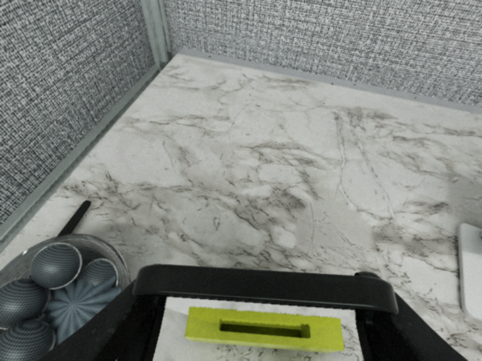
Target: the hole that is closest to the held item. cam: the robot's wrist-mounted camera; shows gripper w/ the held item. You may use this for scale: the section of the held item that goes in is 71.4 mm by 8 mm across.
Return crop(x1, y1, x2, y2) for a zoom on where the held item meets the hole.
crop(140, 100, 400, 360)
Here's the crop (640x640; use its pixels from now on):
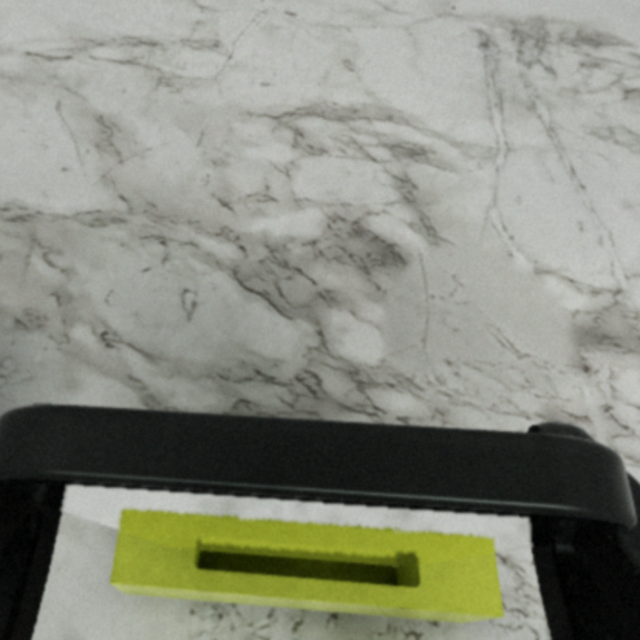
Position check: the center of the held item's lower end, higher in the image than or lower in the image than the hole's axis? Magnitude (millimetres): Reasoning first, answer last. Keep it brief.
Leading end at (289, 542), hole at (307, 561)
Gap along the axis ≈ 21.8 mm
Pushed straight in, it lands at (283, 552)
Its miss has a component of 9.3 px toward the top of the picture
Scale that way ≈ 3.53 px/mm
Offset = 9.3 / 3.53 = 2.6 mm
Final answer: Higher, 2.6 mm
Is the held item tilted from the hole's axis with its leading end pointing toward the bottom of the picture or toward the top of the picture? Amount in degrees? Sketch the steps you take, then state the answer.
Leading end at (289, 542)
50 mm back along its center line: (290, 528)
If it were straight, that would be at (309, 511)
The difference has a component of 17.4 px toward the bottom of the picture
At about 4.8 px/mm, that's 17.4 / 4.8 = 3.6 mm
Its rear end leans asin(3.6 / 50) = 4° that way, so its leading end points toward the top of the picture
Final answer: Up, 4°
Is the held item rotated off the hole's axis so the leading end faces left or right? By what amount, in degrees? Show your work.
Leading end at (289, 542)
50 mm back along its center line: (290, 528)
If it were straight, that would be at (309, 511)
The difference has a component of 19.7 px left
At about 4.3 px/mm, that's 19.7 / 4.3 = 4.6 mm
Its rear end leans asin(4.6 / 50) = 5° that way, so its leading end points right
Final answer: Right, 5°
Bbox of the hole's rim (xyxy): [194, 536, 420, 587]
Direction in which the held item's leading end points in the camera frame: [0.05, 0.53, 0.85]
